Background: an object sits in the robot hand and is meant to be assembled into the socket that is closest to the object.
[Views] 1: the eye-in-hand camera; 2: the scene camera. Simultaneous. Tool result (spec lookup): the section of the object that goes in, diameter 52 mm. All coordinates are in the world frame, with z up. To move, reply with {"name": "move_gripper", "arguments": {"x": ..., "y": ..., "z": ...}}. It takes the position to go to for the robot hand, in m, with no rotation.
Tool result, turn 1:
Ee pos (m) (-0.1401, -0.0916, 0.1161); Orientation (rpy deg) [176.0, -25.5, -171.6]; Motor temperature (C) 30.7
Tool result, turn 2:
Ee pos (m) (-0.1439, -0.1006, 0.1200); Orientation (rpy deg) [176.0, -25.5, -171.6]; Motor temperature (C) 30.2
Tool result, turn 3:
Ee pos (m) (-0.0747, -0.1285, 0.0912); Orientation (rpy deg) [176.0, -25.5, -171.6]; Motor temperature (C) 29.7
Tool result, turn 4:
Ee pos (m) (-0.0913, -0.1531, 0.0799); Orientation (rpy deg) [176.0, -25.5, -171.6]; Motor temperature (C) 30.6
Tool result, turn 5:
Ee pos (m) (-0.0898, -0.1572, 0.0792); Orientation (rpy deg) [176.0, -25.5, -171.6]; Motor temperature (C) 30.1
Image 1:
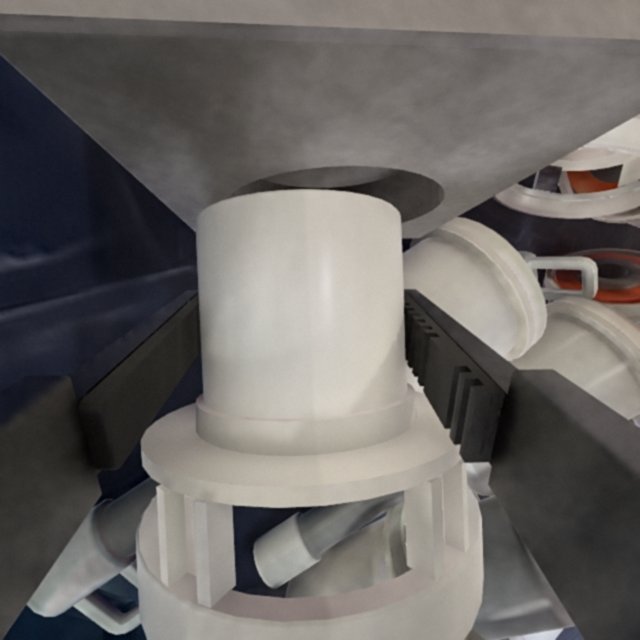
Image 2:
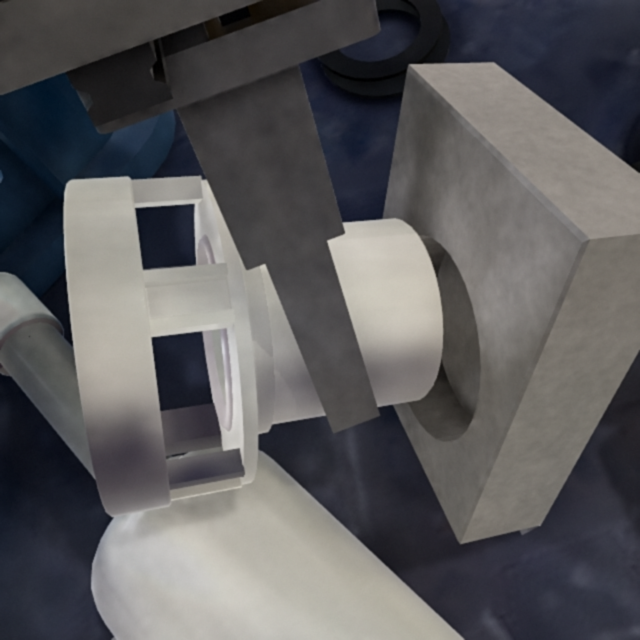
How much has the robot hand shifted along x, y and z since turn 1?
(0.0503, -0.0656, -0.0369)
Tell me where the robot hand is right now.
(-0.0898, -0.1572, 0.0792)
